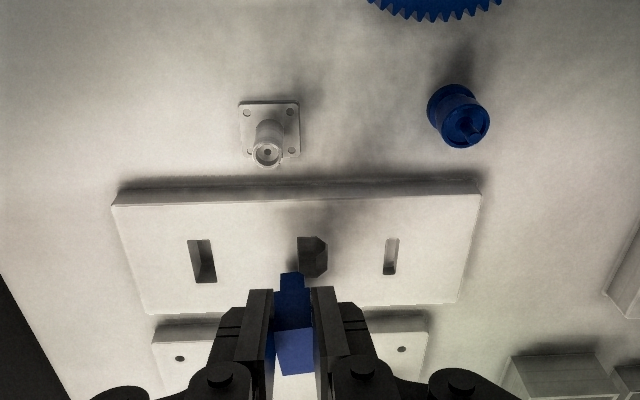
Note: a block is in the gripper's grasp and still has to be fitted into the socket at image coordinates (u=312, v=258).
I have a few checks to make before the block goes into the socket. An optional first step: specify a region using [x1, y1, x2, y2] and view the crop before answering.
[200, 190, 390, 380]
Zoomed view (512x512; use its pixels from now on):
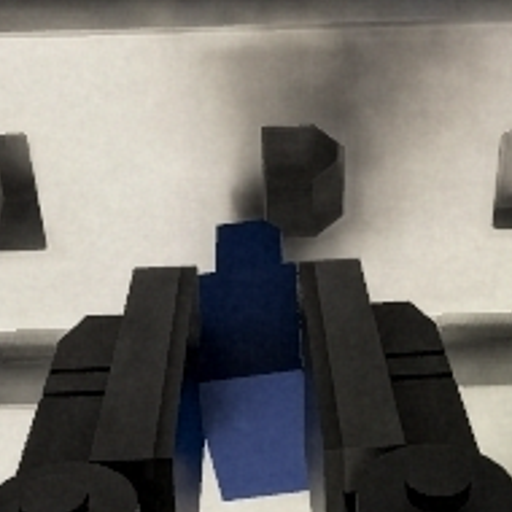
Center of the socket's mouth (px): [303, 183]
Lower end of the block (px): [257, 267]
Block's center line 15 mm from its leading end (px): [258, 359]
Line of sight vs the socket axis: 41°
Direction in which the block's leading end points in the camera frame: [-0.06, -0.56, 0.83]
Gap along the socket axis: 3.4 mm
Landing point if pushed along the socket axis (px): [257, 248]
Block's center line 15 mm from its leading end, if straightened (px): [257, 359]

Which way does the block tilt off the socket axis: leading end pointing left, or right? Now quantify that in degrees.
Left, 1°

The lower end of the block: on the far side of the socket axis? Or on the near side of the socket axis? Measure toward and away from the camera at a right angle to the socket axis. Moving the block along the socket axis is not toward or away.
Far side

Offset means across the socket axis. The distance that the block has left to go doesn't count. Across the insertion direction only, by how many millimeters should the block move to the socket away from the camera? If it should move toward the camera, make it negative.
-11.1 mm

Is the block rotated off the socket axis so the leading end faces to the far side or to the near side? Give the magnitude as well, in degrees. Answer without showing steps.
0°
